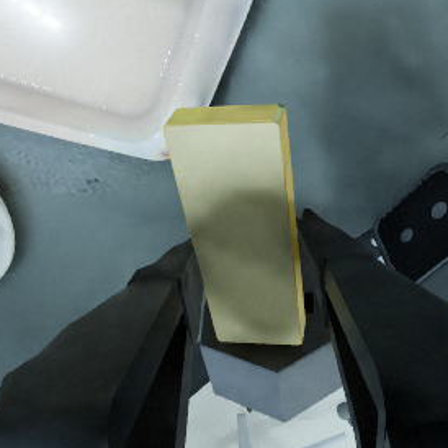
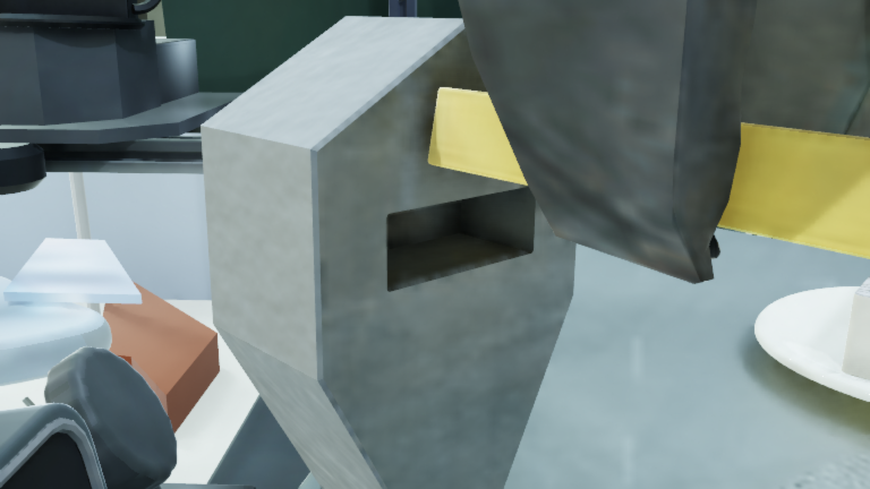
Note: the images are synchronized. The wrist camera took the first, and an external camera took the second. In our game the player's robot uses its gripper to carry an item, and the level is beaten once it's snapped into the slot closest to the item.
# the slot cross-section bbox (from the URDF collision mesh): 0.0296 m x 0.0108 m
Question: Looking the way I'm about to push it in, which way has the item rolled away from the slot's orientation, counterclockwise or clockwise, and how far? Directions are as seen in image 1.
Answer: Clockwise, 11°.
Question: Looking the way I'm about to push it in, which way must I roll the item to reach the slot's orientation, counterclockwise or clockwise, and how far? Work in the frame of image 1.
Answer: Counterclockwise, 11°.
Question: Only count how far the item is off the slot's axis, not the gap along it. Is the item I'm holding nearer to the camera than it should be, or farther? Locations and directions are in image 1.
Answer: It's nearer than it should be.
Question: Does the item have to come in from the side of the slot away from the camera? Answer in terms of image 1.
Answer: No
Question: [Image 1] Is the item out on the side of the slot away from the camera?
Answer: No
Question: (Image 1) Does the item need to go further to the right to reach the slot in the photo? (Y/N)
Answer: Y
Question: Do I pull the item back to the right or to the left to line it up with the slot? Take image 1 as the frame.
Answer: right
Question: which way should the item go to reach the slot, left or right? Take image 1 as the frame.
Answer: right
